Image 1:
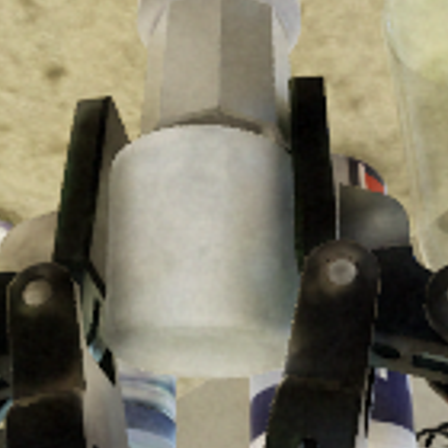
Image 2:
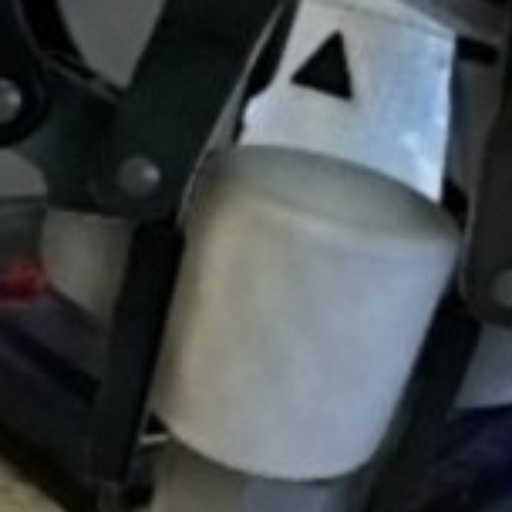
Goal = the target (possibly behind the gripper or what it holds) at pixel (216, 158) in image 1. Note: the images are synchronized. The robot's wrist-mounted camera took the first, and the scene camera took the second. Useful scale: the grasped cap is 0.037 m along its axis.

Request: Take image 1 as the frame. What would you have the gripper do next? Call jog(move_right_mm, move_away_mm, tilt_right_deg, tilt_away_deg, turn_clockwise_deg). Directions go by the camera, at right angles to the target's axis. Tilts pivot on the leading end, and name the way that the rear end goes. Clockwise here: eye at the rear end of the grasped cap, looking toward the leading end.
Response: jog(2.1, 0.1, -1, -8, 0)
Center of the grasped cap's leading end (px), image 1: (204, 169)
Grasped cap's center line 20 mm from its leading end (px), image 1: (203, 266)
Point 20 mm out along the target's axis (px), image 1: (214, 247)
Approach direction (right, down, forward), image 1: [-0.01, -0.74, 0.67]
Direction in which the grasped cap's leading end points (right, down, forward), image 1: [-0.02, -0.82, 0.57]
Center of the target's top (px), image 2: (270, 433)
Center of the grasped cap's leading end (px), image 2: (262, 412)
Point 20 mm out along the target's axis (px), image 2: (308, 311)
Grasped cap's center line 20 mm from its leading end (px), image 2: (298, 294)
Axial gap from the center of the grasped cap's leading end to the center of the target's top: 3 mm
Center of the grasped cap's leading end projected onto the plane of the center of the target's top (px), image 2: (257, 428)
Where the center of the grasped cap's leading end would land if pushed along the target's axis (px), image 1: (205, 157)

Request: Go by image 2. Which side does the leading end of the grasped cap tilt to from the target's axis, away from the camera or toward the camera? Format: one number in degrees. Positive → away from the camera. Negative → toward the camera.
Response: 8
